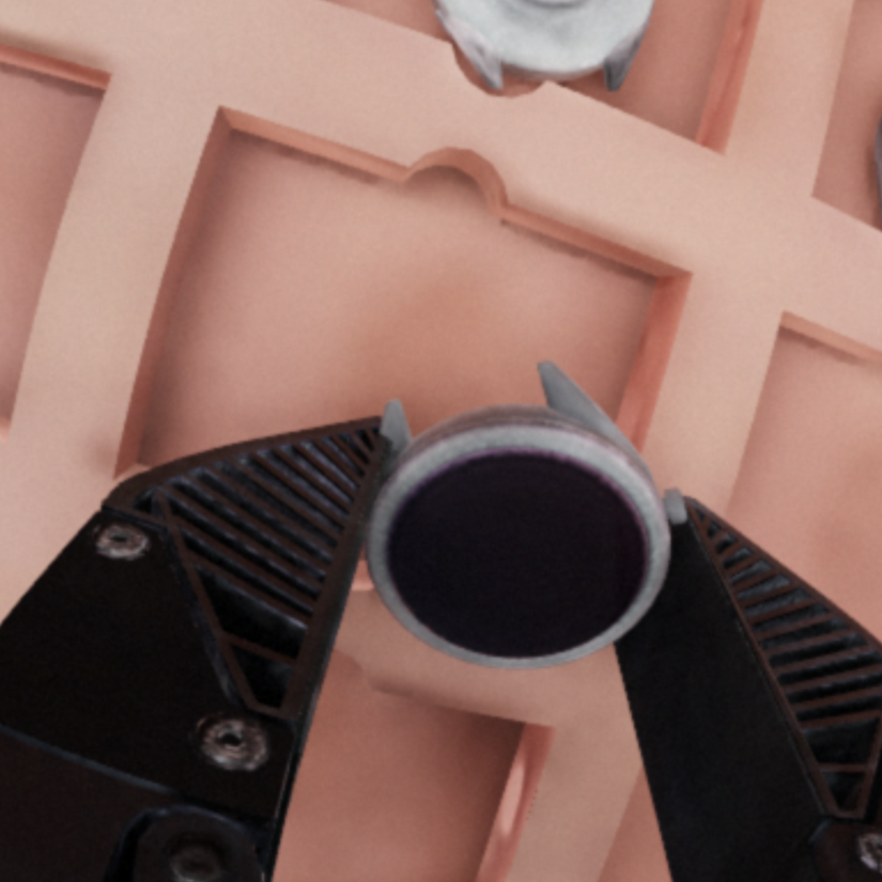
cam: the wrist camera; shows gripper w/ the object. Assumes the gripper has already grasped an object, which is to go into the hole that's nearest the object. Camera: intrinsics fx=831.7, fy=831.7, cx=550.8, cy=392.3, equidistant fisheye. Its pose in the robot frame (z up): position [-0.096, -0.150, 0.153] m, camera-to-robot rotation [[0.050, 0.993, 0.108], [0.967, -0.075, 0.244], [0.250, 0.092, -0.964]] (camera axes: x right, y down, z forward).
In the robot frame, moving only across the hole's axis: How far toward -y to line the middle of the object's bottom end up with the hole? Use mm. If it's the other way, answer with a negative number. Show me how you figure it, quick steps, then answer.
Move to the right ≈ -14.3 mm, along [0.05, 1.00, 0.00]
Move toward the bottom of the picture ≈ -21.2 mm, along [1.00, -0.05, 0.00]
y: -14.3 × 1.0 + -21.2 × -0.05 = -13.2 mm
So: +13.2

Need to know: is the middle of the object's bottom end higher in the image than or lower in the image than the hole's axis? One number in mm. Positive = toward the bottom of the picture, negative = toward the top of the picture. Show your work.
Leading end at [517, 522], hole at [408, 372]
Gap along the axis ≈ 12.7 mm
Pushed straight in, it lands at [500, 503]
Its miss has a component of 134.5 px toward the bottom of the picture
Scale that way ≈ 6.35 px/mm
Offset = 134.5 / 6.35 = 21.2 mm
So: +21.2

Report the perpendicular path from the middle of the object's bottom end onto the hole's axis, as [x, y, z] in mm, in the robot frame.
[-21.9, -13.2, 0.0]

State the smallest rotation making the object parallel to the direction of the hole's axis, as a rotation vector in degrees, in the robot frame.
[-13, -19, 0]

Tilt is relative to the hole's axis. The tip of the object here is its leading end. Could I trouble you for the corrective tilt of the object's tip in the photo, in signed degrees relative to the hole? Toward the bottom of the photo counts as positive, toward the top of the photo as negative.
+19°

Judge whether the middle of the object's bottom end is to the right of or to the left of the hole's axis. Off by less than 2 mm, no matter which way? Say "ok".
Right

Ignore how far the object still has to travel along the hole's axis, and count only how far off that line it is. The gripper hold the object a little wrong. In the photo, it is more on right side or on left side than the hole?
Right side

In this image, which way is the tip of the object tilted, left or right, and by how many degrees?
Right, 12 degrees

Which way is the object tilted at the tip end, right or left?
Right
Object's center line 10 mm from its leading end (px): [517, 563]
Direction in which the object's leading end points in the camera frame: [-0.03, -0.42, 0.91]
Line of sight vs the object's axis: 34 deg
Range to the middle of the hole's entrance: 12.8 cm
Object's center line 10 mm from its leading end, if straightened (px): [533, 540]
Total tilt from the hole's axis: 23 deg
